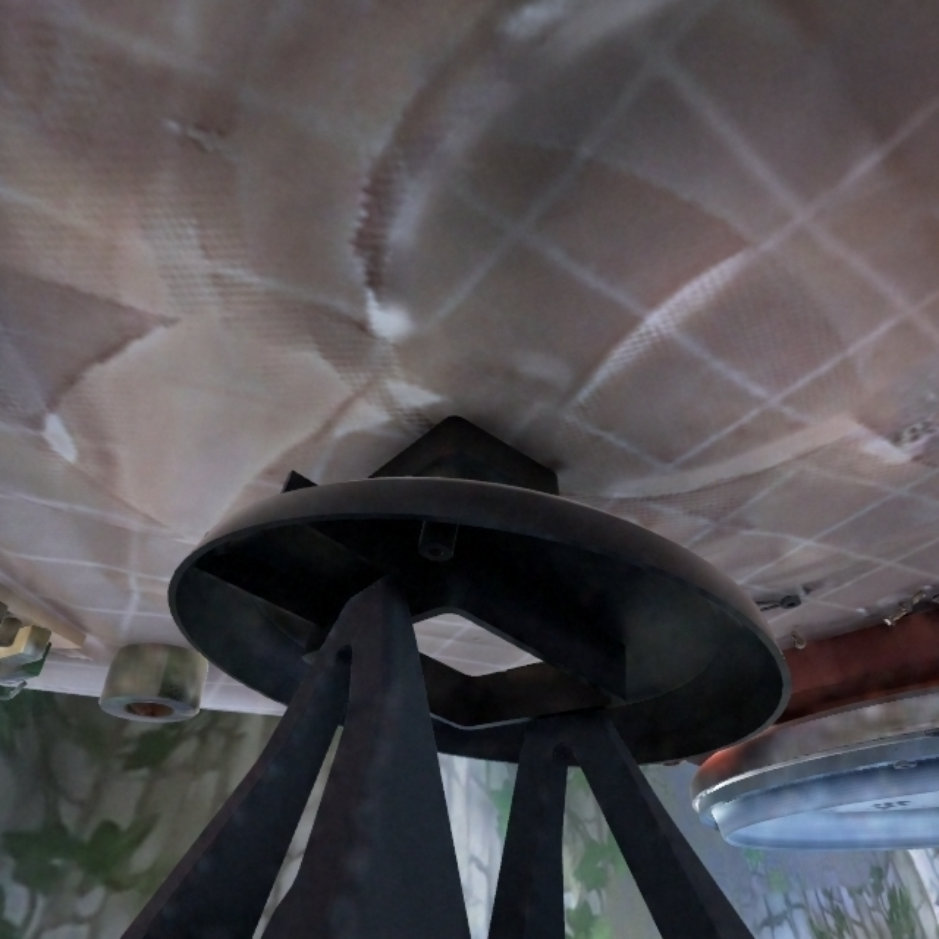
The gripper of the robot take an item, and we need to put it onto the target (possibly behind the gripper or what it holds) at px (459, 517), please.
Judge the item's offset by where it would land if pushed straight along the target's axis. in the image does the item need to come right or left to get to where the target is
left
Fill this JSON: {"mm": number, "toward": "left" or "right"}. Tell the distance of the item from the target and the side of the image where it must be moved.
{"mm": 1, "toward": "left"}
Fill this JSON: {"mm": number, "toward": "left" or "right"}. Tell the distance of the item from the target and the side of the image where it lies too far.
{"mm": 1, "toward": "right"}
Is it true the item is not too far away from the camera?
Yes
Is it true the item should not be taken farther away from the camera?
No
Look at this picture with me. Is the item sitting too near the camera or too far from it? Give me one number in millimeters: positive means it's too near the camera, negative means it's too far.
+22 mm
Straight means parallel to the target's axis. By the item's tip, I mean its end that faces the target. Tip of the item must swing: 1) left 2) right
1
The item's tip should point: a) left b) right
a
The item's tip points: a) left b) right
b
